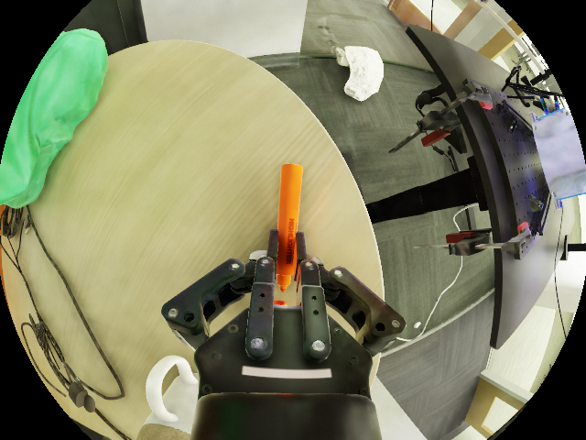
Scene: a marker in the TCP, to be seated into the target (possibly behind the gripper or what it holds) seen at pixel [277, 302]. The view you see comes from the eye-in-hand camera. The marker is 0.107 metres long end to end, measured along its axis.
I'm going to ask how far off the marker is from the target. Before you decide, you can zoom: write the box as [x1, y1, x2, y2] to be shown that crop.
[230, 240, 330, 340]
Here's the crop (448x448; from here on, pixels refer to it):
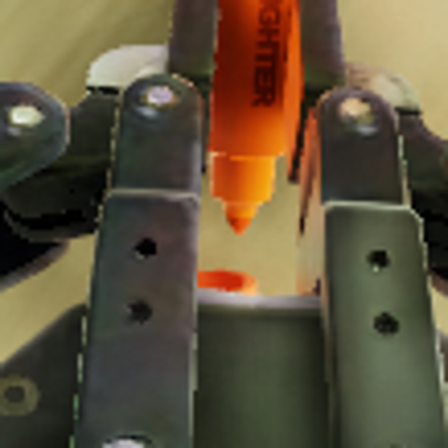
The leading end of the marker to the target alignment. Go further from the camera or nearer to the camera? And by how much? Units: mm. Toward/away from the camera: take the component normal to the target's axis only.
Can't tell exactly from this view: somewhere between 2.0 mm nearer and 9.0 mm further. I'd look again from closer, or from another side.
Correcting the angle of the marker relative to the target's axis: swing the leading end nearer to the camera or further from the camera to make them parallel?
nearer
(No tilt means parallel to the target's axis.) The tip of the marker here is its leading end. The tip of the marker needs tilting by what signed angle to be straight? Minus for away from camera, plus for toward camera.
+5°
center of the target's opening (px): [213, 281]
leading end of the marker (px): [237, 237]
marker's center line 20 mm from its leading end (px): [244, 137]
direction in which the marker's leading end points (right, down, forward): [-0.07, 1.00, 0.01]
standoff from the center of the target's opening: 9.0 mm
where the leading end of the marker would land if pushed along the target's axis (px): [238, 281]
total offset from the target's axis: 4.8 mm
